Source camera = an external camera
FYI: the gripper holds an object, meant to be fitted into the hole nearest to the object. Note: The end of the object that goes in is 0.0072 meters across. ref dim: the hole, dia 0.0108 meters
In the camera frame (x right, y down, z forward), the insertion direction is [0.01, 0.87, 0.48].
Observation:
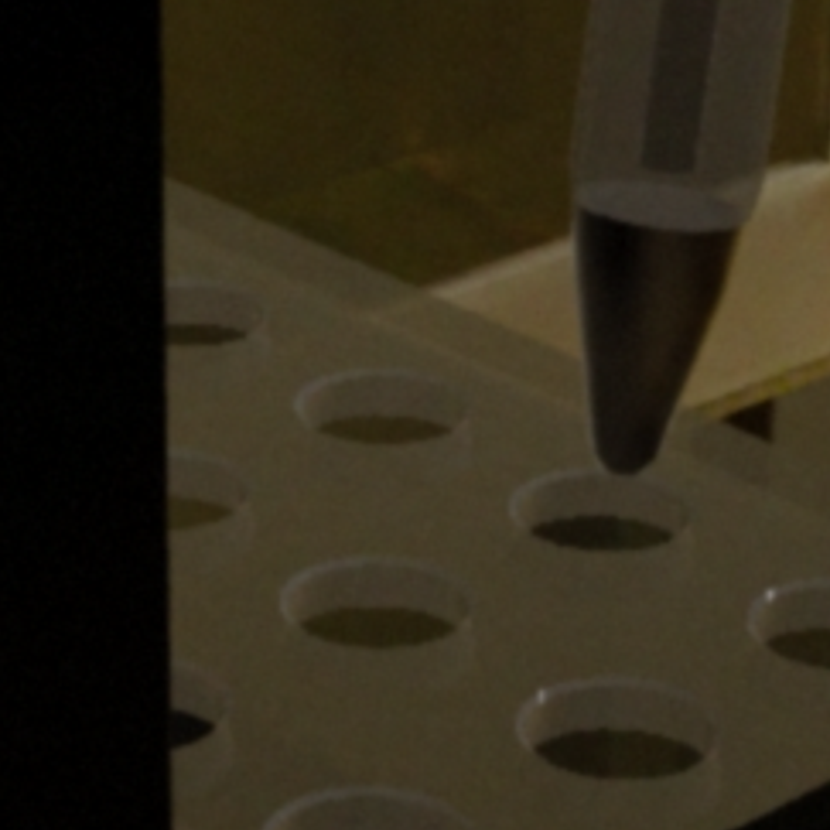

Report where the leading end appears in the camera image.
(621, 468)
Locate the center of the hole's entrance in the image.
(619, 728)
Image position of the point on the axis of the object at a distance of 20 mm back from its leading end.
(673, 114)
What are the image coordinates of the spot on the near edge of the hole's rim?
(618, 777)
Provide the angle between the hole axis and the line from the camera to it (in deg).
60°
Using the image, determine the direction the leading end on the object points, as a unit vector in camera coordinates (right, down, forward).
[-0.11, 0.92, 0.37]
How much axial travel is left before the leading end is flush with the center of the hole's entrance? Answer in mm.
16.2 mm
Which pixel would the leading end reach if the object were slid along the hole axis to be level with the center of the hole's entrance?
(613, 724)
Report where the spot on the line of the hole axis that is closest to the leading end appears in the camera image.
(628, 472)
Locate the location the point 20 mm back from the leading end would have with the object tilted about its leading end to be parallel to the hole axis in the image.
(631, 126)
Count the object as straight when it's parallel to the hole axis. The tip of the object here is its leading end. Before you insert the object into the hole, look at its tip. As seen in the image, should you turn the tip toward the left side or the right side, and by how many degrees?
The right side, 6 degrees
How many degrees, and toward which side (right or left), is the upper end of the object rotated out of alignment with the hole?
6° to the right
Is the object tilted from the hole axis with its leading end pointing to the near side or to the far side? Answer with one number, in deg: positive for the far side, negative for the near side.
-8
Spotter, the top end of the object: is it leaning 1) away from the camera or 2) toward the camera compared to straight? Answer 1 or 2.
1
